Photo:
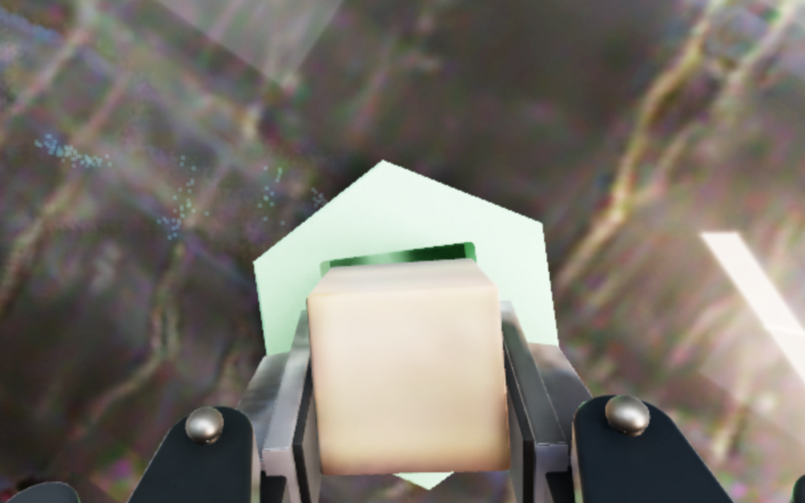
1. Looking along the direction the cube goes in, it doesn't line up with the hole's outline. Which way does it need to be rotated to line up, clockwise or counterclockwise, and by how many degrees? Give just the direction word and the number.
counterclockwise 4
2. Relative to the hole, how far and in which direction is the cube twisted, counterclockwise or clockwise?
It's twisted 4° clockwise.
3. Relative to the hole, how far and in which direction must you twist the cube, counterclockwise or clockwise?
Twist it 4° counterclockwise.
